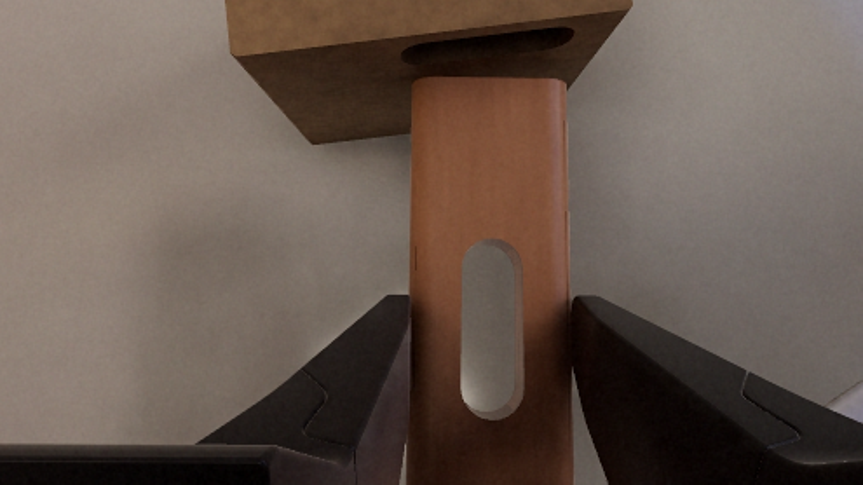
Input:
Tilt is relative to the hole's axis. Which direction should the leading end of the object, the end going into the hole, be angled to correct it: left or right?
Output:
left
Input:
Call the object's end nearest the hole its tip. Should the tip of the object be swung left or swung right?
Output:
It should be swung left.
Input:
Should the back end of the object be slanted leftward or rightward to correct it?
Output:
It should be slanted rightward.
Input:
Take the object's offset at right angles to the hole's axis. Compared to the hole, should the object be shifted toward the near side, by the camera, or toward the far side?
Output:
Toward the near side, 10 mm.
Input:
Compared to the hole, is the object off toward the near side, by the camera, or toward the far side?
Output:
Toward the far side, 10 mm.
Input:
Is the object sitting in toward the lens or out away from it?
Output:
out
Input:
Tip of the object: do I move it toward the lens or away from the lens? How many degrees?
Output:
Toward the lens, 5°
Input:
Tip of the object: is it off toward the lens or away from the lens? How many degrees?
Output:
Away from the lens, 5°
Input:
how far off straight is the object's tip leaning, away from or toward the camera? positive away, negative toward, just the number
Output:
+5°
